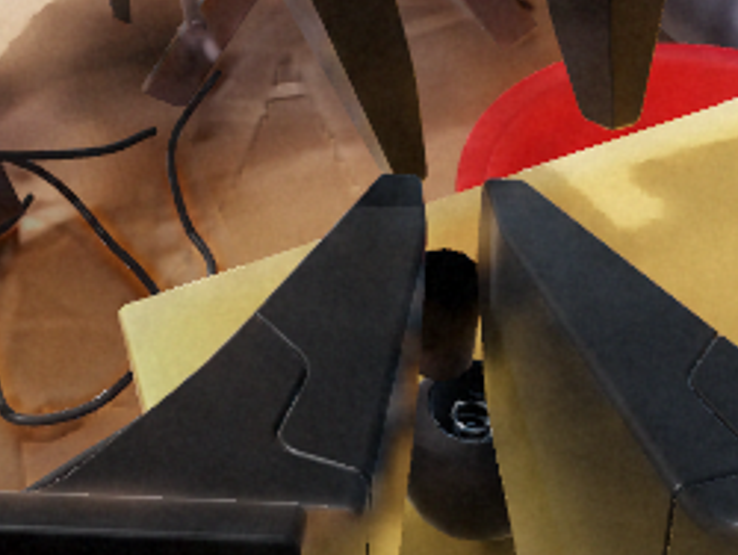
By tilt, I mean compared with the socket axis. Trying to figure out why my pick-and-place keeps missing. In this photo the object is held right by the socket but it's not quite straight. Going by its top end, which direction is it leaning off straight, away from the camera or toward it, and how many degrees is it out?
Toward the camera, 5°
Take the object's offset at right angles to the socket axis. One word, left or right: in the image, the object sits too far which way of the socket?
left
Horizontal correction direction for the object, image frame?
right
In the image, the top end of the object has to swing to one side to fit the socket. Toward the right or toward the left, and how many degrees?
Toward the left, 6°
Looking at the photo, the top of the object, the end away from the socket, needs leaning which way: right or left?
left
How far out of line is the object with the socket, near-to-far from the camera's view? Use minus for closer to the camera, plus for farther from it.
+4.2 mm
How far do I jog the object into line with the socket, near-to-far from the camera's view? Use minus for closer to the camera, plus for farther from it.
-4.2 mm
